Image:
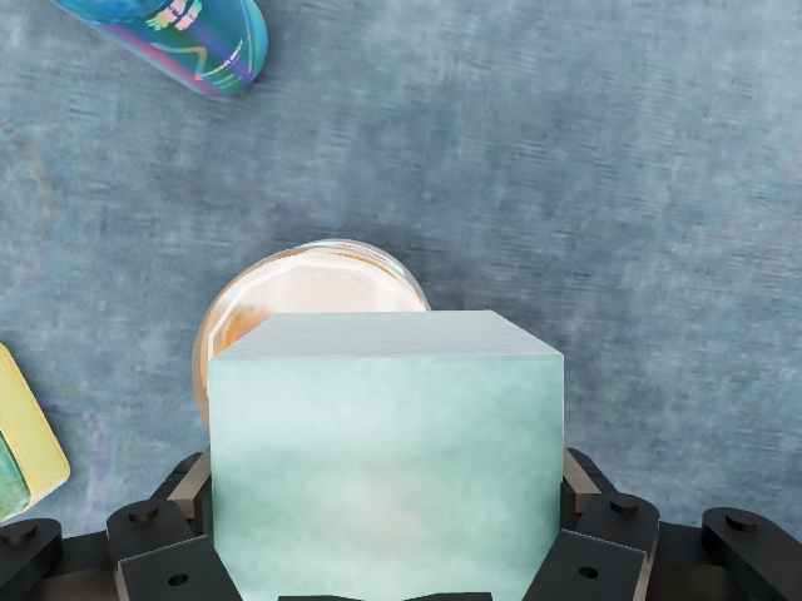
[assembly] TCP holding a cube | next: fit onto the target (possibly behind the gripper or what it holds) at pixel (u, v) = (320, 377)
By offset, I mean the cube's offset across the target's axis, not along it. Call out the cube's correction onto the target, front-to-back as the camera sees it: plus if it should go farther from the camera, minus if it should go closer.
-9.3 mm
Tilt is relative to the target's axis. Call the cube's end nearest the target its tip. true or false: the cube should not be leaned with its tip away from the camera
true
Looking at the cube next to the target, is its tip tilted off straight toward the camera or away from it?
Its tip is tilted off away from the camera.
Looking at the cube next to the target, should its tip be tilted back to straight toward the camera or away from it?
Its tip should be tilted back toward the camera.
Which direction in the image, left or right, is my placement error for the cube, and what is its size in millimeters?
Right, 23.3 mm
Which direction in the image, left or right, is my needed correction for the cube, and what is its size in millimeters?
Left, 23.3 mm
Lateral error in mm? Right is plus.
23.3 mm
